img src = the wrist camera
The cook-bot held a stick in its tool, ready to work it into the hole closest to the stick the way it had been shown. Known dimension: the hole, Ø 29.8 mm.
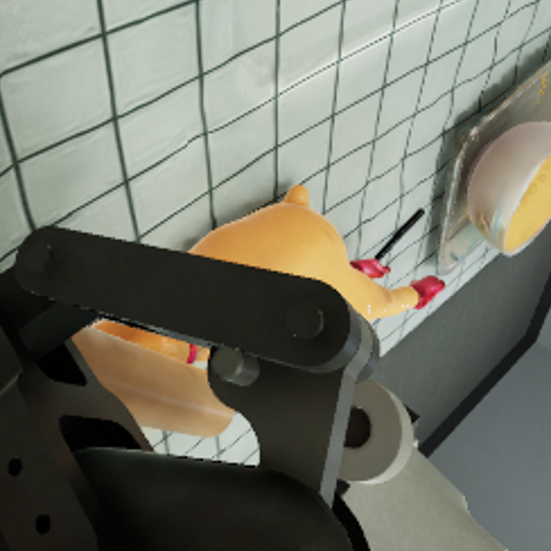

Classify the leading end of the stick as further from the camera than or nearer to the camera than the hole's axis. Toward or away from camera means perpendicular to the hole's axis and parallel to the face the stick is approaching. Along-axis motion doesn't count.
Nearer
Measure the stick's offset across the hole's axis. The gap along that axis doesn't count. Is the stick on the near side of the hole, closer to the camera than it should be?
Yes
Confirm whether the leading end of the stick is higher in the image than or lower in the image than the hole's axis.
Lower
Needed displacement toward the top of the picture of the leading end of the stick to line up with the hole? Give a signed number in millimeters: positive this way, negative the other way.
11.7
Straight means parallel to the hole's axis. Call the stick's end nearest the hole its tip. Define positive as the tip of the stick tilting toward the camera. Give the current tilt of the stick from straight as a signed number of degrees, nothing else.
-3
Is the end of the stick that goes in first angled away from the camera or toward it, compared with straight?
away
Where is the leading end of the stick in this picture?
[208, 405]
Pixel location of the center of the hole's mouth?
[350, 426]
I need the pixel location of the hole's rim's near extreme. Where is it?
[371, 432]
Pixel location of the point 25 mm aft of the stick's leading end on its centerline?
[183, 398]
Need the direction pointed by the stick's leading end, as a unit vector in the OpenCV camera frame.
[0.45, 0.42, 0.78]
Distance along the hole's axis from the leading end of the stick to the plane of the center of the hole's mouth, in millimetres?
Unclear from this far: about 214 to 269 mm. A closer look would help.
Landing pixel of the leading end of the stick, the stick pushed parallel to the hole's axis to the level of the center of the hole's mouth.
[356, 445]
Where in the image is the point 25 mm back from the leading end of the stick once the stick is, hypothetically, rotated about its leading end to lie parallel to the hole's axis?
[181, 397]
